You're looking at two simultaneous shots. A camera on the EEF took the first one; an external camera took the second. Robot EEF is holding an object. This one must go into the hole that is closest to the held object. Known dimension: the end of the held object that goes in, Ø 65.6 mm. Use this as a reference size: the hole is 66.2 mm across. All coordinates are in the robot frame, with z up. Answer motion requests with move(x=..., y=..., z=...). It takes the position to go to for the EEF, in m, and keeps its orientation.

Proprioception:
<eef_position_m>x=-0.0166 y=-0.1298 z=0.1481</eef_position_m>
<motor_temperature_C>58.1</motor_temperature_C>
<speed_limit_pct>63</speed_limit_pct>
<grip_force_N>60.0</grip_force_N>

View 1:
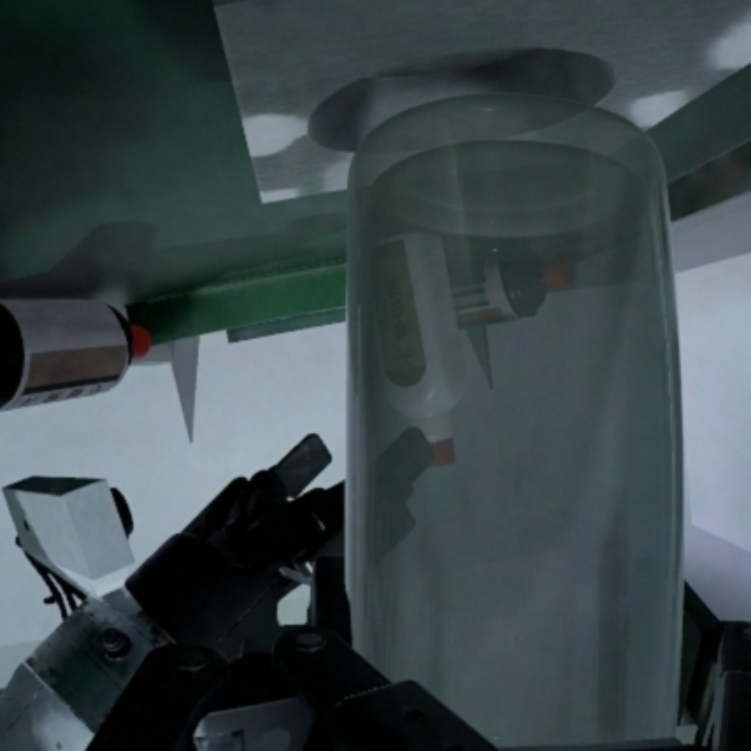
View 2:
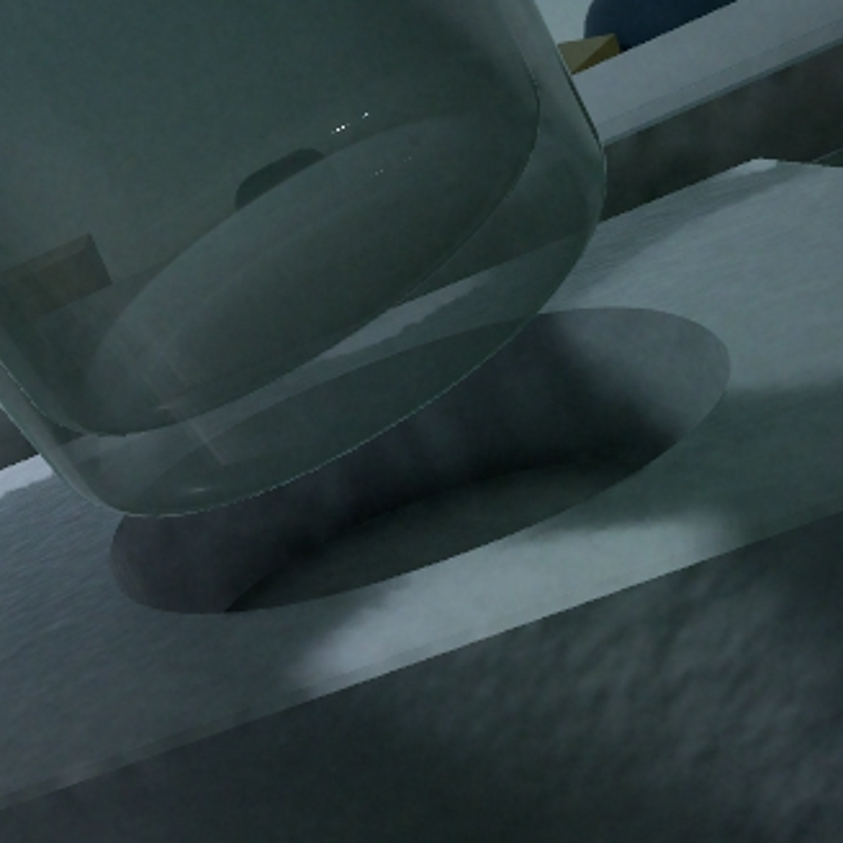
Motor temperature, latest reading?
58.1 C
